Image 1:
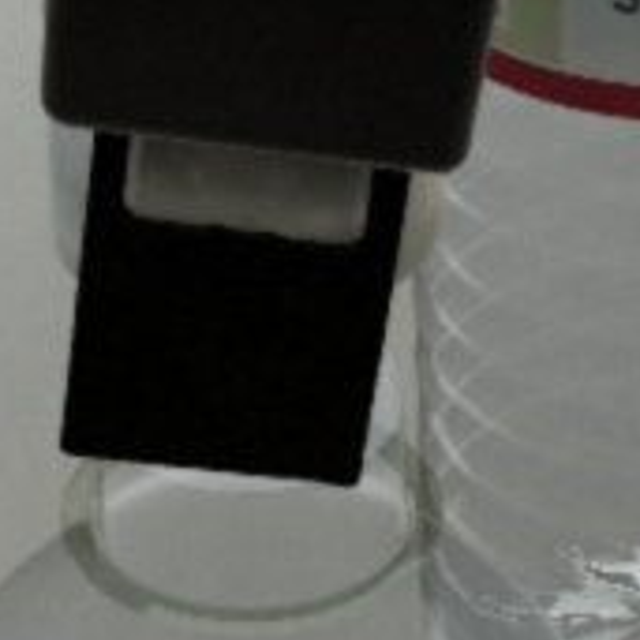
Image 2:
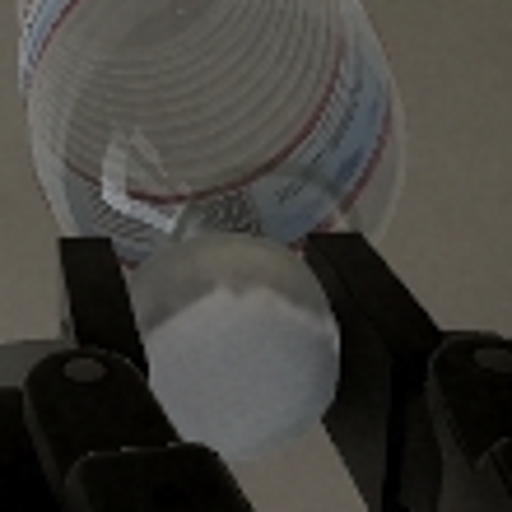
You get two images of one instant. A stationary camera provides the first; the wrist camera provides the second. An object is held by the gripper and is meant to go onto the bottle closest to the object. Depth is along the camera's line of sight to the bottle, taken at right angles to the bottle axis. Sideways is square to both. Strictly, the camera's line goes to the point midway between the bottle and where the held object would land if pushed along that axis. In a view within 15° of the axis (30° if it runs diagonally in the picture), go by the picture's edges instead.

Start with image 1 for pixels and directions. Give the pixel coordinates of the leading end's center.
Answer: (246, 221)
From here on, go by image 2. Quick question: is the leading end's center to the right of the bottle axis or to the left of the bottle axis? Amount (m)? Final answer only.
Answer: Left, 0.010 m
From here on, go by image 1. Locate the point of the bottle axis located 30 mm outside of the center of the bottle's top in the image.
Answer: (238, 46)
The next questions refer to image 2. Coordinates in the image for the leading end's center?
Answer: (215, 326)
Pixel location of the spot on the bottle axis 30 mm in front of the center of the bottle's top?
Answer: (340, 422)
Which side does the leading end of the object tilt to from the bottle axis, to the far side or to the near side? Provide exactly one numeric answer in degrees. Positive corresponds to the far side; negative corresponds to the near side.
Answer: -0.9
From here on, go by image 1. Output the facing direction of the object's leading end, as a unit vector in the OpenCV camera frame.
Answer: [0.10, 0.80, 0.59]
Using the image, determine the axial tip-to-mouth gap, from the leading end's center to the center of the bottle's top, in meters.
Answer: 0.008 m
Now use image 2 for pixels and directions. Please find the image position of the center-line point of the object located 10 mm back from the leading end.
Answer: (230, 371)
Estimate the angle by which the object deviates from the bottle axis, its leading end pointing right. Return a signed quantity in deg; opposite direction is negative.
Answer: -0.4
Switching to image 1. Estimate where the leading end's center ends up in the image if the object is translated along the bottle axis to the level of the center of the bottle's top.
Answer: (249, 314)
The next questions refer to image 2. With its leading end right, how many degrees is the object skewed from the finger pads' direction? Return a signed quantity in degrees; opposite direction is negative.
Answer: -0.4
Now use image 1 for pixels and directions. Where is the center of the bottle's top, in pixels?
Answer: (248, 397)
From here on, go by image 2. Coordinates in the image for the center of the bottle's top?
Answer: (281, 288)
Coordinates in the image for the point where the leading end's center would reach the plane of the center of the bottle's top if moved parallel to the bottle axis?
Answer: (204, 294)
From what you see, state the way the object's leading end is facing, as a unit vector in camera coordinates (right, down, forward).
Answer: [-0.03, -0.47, 0.88]
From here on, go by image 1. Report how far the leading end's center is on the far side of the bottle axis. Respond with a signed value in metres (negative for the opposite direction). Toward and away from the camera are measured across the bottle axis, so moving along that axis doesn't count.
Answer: 0.010
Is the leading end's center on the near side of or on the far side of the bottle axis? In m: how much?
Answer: Far side, 0.010 m
